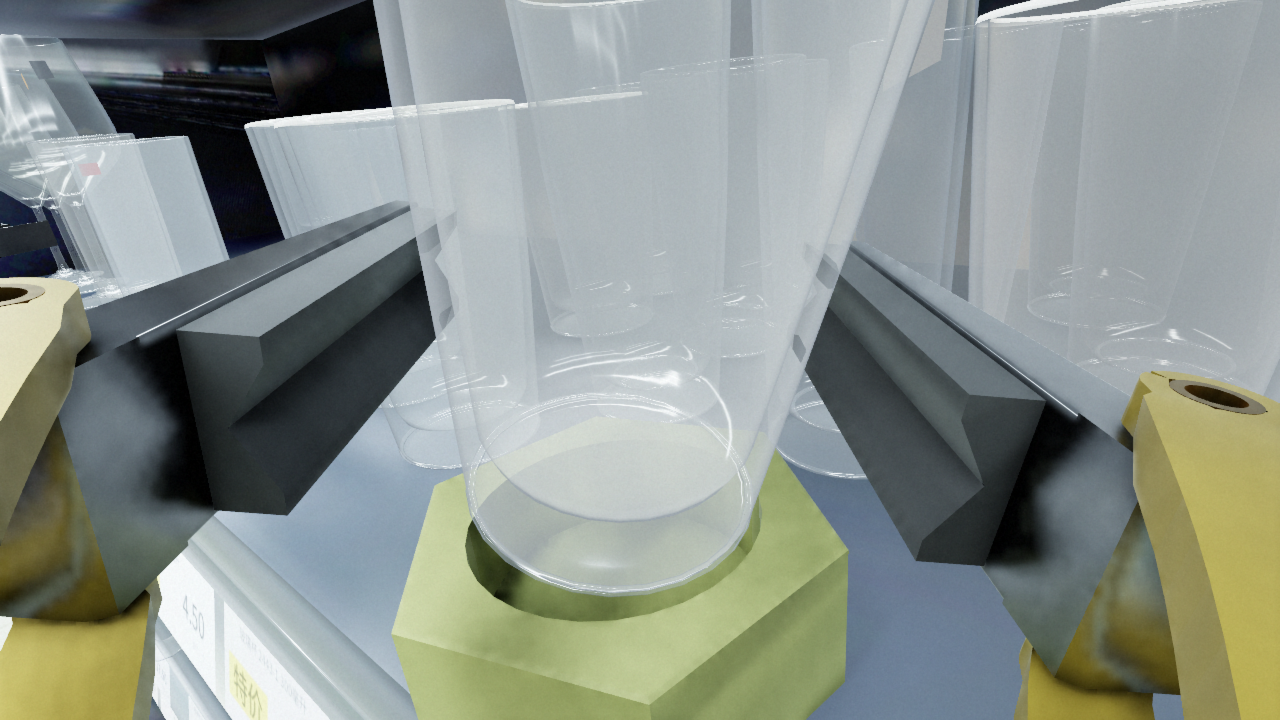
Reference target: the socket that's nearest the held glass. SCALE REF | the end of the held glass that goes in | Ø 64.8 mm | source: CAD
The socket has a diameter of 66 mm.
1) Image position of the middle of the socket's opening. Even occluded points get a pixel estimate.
[613, 511]
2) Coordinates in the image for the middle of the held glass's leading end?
[611, 481]
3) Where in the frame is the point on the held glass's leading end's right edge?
[745, 476]
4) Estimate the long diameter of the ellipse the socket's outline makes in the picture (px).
298 px
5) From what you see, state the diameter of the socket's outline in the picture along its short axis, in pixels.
177 px
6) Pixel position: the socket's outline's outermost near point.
[627, 618]
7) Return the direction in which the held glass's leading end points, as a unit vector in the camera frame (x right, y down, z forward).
[-0.08, 0.84, 0.54]
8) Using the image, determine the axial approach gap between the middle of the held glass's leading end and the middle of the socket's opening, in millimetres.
8.1 mm
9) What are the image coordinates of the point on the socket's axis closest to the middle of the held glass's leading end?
[609, 480]
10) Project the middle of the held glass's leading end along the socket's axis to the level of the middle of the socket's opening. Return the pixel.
[615, 512]
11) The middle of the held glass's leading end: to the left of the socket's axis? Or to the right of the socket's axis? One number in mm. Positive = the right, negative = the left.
0.5
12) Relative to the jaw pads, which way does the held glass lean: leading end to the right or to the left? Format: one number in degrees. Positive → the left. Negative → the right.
0
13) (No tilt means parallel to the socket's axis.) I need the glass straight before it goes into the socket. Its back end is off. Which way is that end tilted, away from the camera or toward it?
Toward the camera.
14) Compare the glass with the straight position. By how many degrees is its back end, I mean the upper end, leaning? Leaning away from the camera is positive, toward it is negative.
-12°
